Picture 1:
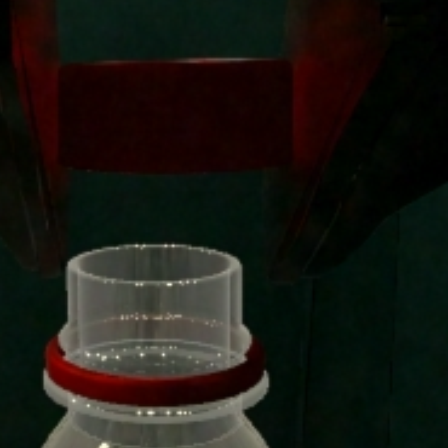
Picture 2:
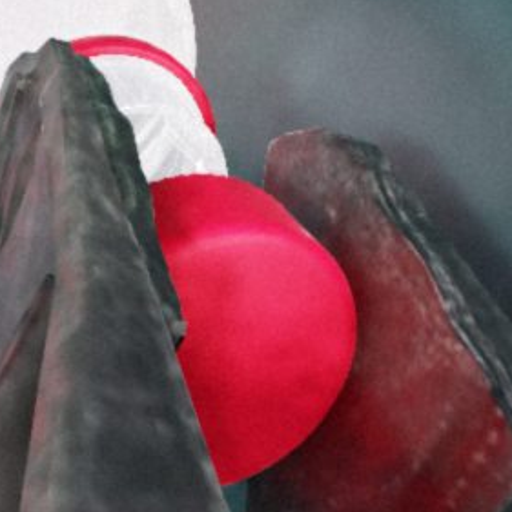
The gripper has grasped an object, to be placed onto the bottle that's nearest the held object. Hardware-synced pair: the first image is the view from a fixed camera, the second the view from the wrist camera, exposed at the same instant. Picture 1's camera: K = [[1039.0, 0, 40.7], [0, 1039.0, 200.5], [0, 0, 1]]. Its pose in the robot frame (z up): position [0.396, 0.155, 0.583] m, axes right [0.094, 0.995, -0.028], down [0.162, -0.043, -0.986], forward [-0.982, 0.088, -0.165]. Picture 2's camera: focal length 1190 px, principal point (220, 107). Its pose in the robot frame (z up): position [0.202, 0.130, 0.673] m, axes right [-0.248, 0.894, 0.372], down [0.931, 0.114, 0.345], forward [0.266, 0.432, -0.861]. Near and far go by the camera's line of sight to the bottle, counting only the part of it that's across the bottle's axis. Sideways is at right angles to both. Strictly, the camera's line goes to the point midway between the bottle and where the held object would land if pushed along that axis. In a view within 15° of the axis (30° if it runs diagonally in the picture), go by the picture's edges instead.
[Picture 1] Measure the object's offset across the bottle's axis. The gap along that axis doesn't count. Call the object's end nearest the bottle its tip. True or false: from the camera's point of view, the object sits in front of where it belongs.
True

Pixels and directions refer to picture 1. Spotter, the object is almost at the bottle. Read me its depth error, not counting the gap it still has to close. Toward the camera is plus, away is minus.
+5.4 mm

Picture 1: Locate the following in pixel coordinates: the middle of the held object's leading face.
(173, 160)

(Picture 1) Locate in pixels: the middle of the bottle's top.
(153, 262)

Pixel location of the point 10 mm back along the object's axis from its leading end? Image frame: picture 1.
(173, 85)

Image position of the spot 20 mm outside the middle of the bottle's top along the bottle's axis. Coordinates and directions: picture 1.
(151, 122)

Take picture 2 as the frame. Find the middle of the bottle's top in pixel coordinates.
(133, 198)

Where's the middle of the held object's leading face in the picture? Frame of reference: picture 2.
(179, 304)

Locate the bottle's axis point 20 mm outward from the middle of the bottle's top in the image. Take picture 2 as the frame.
(192, 276)

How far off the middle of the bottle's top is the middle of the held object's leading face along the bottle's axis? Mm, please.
15.3 mm

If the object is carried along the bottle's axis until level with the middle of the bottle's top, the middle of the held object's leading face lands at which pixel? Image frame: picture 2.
(136, 243)

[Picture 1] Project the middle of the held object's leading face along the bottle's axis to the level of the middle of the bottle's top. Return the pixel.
(174, 270)

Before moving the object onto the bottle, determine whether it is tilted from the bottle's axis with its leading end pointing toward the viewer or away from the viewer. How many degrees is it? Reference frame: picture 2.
1 degree away

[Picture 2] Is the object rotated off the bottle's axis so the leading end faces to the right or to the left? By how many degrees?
1 degree left

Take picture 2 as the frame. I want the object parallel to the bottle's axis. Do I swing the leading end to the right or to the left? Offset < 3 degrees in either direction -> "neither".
neither
